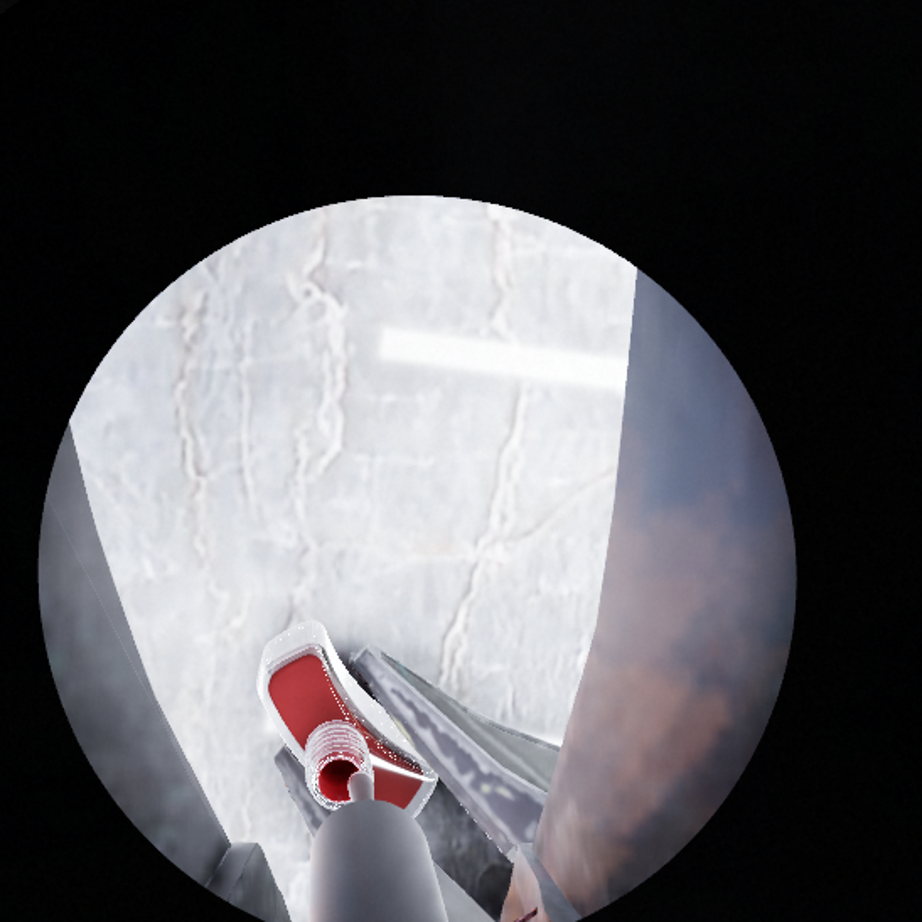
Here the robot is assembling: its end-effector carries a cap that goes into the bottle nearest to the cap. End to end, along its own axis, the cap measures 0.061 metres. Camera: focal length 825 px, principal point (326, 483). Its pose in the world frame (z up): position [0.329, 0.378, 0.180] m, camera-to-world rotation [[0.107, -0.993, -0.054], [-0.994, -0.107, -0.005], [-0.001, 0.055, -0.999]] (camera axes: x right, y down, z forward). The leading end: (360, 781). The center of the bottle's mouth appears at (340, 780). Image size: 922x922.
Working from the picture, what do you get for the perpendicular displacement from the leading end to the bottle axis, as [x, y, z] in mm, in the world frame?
[-5.4, 2.4, 0.0]
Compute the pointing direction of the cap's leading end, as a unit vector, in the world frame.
[-0.03, 0.00, -1.00]
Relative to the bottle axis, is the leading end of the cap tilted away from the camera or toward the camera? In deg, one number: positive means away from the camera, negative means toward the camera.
+2
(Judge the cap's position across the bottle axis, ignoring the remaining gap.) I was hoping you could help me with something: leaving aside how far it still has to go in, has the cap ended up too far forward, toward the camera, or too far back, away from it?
forward
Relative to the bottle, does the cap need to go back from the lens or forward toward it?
Back from the lens, 4.9 mm.
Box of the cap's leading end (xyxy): [348, 769, 372, 793]
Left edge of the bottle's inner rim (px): (318, 781)
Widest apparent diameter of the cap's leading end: 25 px
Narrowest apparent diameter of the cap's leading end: 24 px
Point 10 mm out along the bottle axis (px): (340, 806)
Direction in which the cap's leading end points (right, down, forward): [0.00, -0.02, 1.00]
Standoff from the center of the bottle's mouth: 12.6 mm
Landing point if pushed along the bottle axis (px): (357, 751)
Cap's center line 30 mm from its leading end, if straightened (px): (369, 885)
